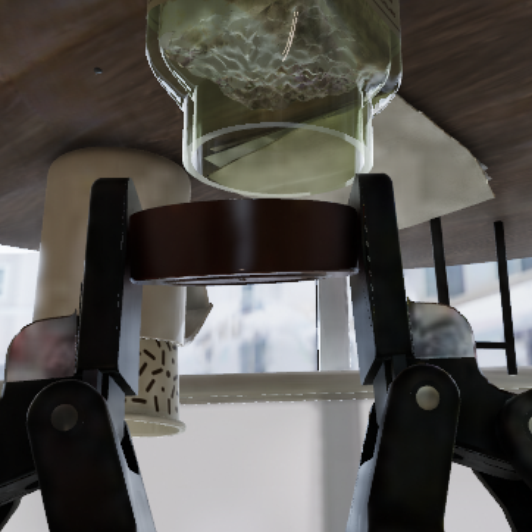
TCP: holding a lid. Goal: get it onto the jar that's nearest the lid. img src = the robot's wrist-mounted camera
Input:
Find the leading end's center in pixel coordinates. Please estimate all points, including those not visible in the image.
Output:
(244, 216)
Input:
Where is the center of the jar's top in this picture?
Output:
(278, 164)
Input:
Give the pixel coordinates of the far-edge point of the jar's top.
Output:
(276, 197)
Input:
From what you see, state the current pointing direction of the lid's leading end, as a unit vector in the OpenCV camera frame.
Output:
[-0.05, -0.99, 0.10]
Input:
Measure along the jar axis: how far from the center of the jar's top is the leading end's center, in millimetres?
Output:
11.2 mm
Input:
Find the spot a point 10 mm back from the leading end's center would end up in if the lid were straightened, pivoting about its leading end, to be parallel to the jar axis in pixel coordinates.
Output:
(243, 265)
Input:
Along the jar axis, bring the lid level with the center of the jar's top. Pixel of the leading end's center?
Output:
(245, 164)
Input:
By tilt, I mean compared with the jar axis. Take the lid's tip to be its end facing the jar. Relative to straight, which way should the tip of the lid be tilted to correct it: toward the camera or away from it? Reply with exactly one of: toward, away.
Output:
away
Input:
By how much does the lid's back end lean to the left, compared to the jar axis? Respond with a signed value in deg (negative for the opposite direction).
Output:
-3
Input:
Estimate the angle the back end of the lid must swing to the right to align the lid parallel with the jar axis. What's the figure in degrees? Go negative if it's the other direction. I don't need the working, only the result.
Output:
-3
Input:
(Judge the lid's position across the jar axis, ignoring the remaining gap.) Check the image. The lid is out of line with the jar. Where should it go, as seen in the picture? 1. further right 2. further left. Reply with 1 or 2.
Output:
1
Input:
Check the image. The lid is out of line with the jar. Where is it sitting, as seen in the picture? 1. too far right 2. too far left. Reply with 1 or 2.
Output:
2
